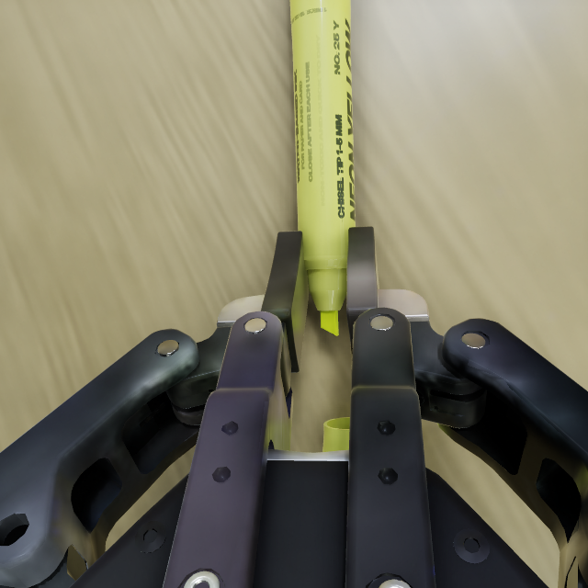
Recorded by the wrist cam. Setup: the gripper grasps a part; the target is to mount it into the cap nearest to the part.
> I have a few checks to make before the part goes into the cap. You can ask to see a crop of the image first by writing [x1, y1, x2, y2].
[180, 240, 440, 500]
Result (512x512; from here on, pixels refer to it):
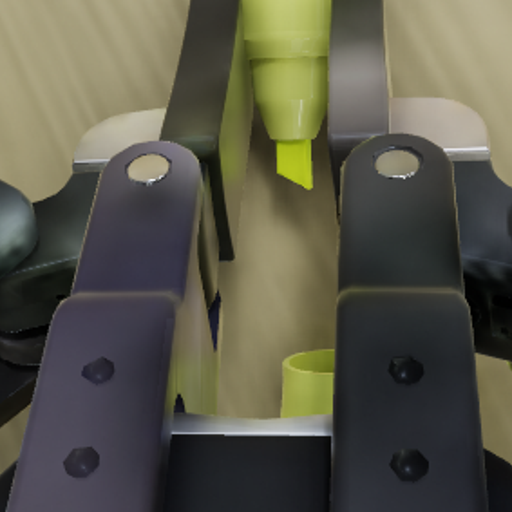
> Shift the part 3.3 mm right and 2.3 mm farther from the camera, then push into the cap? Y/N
Yes. It's already straight, so go ahead.
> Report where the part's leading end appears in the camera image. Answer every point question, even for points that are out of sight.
(301, 188)
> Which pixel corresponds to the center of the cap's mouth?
(331, 361)
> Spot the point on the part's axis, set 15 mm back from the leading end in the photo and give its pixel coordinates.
(298, 88)
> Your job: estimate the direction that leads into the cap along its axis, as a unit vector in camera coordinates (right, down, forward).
[0.05, 1.00, 0.01]
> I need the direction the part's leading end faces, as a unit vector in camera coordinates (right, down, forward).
[0.03, 1.00, 0.02]
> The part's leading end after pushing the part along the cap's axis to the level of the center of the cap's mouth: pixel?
(309, 365)
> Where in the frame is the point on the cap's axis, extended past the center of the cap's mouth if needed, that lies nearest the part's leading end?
(322, 186)
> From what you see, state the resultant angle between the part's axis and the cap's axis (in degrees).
1
